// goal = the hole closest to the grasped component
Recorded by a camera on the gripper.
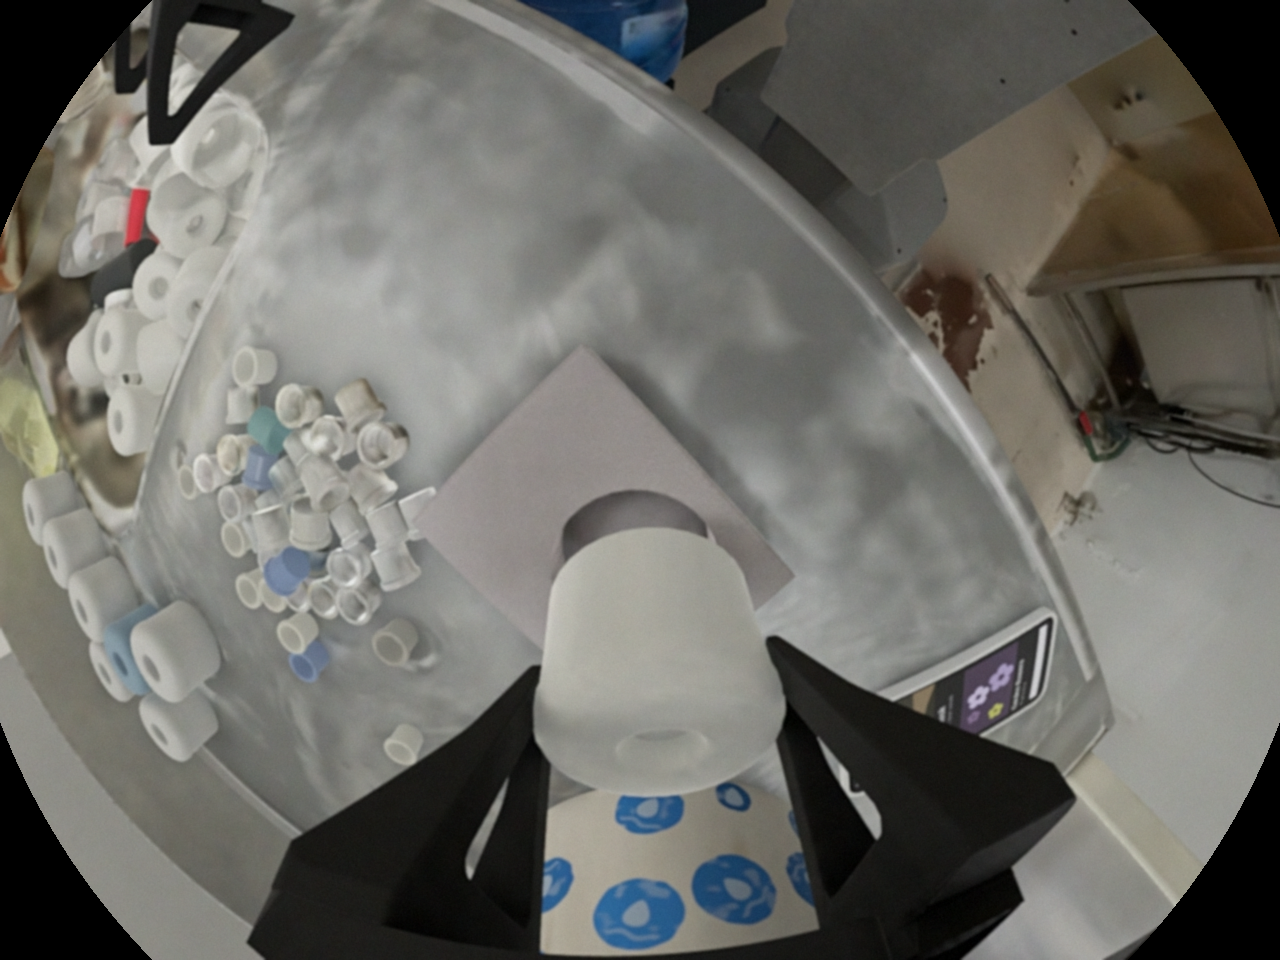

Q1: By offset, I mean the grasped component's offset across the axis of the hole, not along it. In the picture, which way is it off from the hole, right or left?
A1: right
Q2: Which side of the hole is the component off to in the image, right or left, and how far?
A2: Right, 4.1 mm
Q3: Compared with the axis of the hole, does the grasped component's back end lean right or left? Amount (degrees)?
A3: Right, 1.3 degrees
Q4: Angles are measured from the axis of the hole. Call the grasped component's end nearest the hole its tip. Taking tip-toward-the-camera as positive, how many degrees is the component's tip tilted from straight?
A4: 15.4 degrees
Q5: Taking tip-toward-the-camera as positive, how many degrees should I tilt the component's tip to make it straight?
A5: -15.4 degrees
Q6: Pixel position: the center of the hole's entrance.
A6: (635, 573)
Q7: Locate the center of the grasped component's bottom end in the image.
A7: (649, 610)
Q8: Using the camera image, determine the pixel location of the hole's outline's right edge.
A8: (720, 569)
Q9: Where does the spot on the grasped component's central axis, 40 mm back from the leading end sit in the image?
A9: (660, 725)
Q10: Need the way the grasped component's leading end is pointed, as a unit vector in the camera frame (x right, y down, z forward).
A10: [-0.04, -0.45, 0.89]
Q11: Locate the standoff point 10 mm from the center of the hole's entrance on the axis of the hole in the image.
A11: (635, 585)
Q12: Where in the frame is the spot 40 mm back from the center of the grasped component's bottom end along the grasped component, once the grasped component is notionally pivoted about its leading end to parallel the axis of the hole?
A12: (655, 694)
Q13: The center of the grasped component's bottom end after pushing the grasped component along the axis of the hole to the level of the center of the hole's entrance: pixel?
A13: (647, 572)
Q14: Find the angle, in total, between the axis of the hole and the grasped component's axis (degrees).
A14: 15.4 degrees
